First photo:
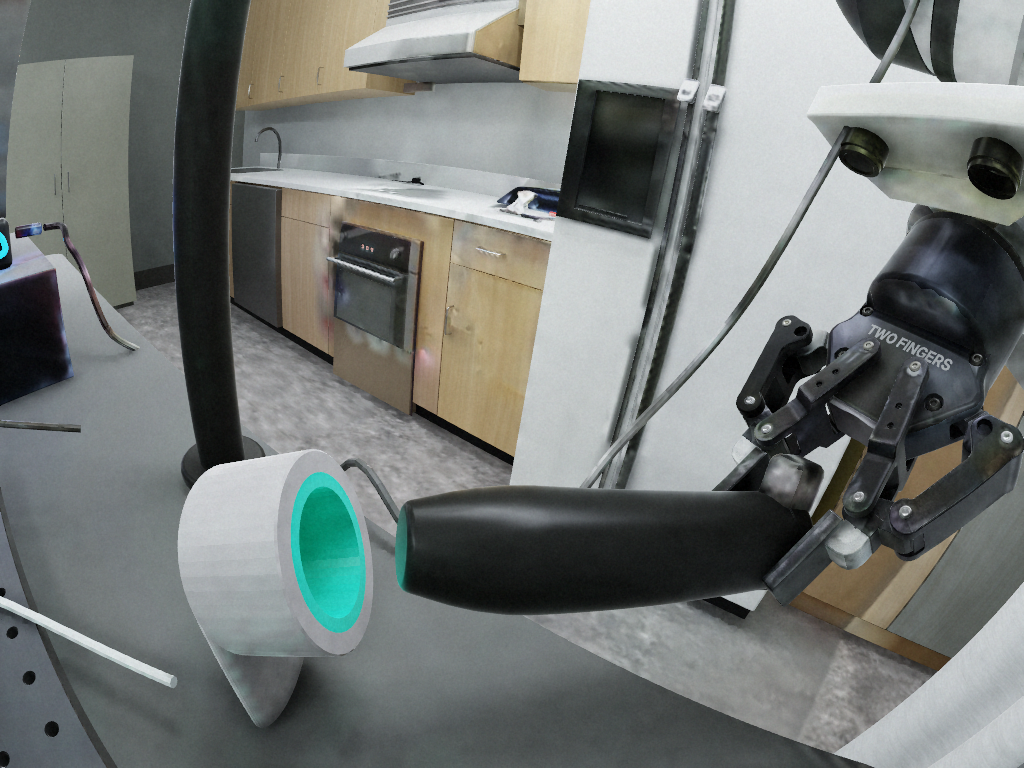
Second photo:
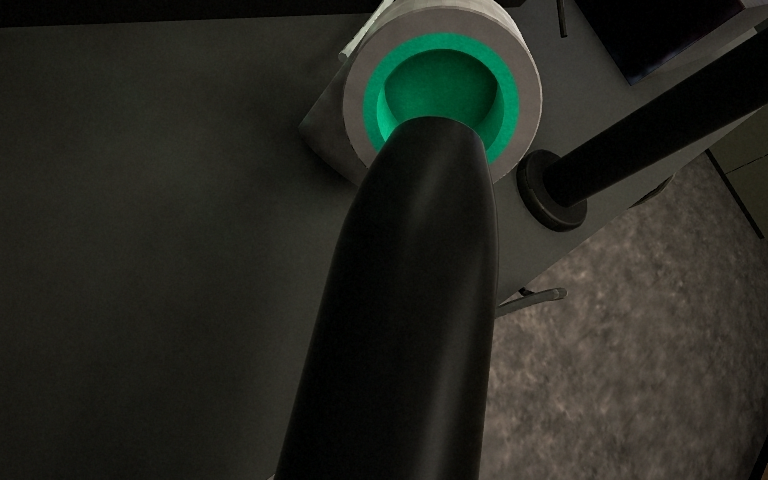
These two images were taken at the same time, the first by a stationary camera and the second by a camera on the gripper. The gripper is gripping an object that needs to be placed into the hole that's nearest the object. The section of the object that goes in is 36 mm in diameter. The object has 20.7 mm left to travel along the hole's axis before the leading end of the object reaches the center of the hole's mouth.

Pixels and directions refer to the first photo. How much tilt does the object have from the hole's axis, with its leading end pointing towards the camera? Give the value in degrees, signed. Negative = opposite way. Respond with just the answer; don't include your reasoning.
27
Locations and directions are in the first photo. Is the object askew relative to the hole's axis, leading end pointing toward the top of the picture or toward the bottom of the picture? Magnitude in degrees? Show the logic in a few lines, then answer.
Leading end at x=400, y=545
50 mm back along its center line: x=566, y=550
If it were straight, that would be at x=585, y=516
The difference has a component of 32.5 px toward the bottom of the picture
At about 3.5 px/mm, that's 32.5 / 3.5 = 9.3 mm
Its back end leans asin(9.3 / 50) = 11° that way, so its leading end points toward the top of the picture
Answer: Up, 11 degrees
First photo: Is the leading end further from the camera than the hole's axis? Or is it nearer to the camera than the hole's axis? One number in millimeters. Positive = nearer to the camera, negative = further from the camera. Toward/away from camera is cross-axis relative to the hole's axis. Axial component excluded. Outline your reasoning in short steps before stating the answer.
The first photo: leading end at x=400, y=545, hole at x=333, y=552
The second photo: leading end at x=437, y=143, hole at x=439, y=114
Let g be the gap along the axis, d the offset away from the first photo's camera, and s the offset downward in the first photo
s ≈ 0.3 mm
In the first photo it looks 18.5 mm out along the axis: 0.9 g + 0.44 d = 18.5
In the second photo it looks 7.5 mm out along the axis: 0.37 g + 0.92 d + 0.13 s = 7.5
Solving: g = 20.7 mm, d = -0.2 mm
Answer: 0.2
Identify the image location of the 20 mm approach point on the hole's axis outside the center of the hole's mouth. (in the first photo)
x=398, y=544
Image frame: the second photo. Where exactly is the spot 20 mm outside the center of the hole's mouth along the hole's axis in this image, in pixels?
x=438, y=142
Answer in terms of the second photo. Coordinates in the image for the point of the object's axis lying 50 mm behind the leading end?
x=404, y=324
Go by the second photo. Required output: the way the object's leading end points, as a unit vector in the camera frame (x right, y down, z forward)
[0.19, -0.89, 0.41]
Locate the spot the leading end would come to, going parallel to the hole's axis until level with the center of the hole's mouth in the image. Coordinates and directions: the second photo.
x=438, y=113
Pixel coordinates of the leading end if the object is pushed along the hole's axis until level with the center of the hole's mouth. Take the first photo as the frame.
x=332, y=553
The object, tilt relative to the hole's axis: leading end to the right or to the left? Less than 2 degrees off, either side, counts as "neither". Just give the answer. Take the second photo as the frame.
Right
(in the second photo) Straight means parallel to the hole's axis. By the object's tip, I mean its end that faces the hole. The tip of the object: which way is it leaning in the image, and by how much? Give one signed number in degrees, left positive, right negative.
-7°
